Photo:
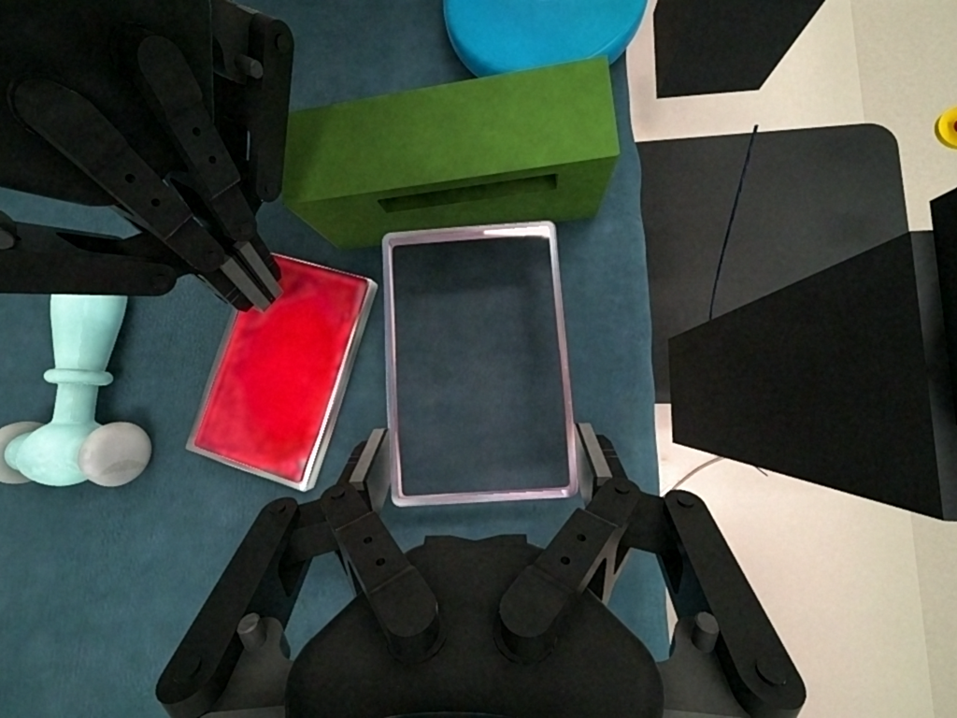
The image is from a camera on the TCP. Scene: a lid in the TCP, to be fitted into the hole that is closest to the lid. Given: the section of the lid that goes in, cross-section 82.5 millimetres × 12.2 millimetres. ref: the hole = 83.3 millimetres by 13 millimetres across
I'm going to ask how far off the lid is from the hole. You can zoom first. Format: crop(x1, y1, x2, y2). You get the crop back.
crop(190, 60, 660, 530)
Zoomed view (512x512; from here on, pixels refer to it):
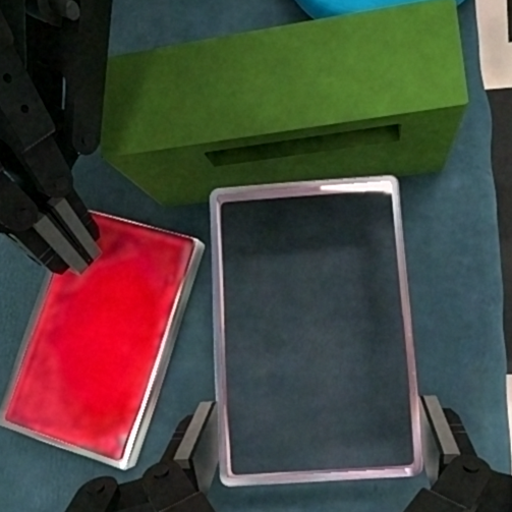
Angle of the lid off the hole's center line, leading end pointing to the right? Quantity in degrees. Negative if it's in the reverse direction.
+1
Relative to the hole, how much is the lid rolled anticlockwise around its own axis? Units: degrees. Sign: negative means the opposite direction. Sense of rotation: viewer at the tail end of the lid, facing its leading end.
-4
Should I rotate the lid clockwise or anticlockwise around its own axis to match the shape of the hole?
Anticlockwise
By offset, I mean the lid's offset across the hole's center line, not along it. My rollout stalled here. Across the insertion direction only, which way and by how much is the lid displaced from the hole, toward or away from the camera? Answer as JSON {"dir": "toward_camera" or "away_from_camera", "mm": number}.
{"dir": "away_from_camera", "mm": 9.9}
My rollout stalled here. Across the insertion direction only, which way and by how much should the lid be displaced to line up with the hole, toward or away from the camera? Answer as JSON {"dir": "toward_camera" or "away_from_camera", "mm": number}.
{"dir": "toward_camera", "mm": 9.9}
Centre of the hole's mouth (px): (302, 146)
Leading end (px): (303, 186)
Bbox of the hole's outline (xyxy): [202, 123, 402, 166]
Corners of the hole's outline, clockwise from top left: (202, 152), (402, 123), (399, 140), (214, 166)
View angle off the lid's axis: 65 degrees
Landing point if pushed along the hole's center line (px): (301, 158)
